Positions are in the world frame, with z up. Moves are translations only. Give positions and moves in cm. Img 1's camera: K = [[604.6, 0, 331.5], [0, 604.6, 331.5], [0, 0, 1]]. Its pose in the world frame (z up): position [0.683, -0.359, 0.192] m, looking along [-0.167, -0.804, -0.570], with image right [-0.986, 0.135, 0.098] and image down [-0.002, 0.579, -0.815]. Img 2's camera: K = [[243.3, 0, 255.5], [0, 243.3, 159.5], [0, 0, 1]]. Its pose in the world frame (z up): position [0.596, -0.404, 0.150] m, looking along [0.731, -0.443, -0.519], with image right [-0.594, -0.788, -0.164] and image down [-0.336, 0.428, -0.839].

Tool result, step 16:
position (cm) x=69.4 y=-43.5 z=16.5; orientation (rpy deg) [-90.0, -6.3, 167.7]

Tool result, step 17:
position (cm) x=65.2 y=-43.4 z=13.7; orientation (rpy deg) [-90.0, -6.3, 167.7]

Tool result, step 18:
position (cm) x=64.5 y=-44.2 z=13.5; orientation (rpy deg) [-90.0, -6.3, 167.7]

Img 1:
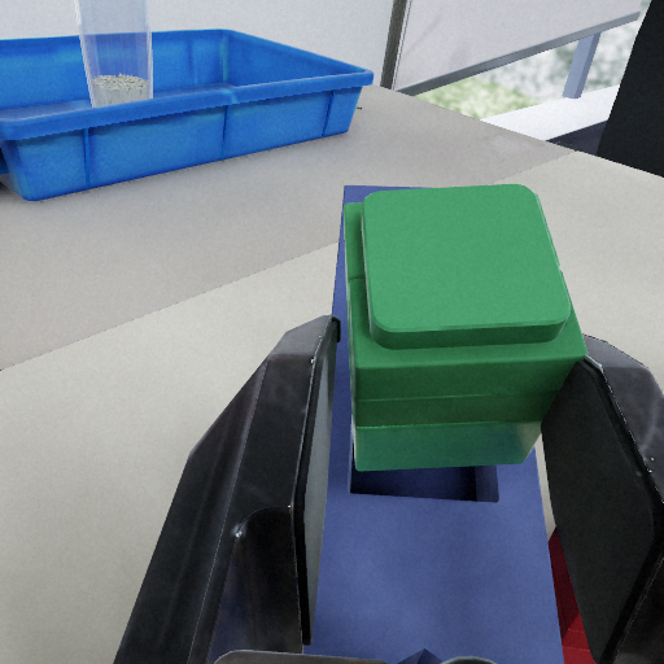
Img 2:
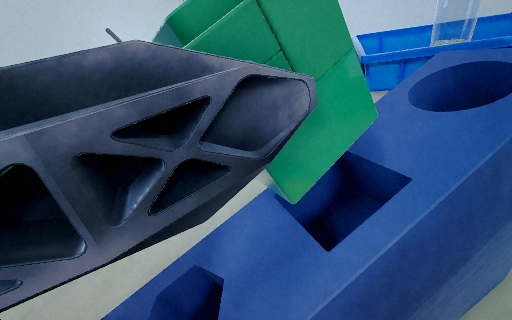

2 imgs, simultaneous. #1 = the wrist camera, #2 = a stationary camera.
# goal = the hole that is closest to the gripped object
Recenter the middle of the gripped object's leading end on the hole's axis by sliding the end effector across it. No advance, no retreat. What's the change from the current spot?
x=-0.1 y=-0.3 z=0.1
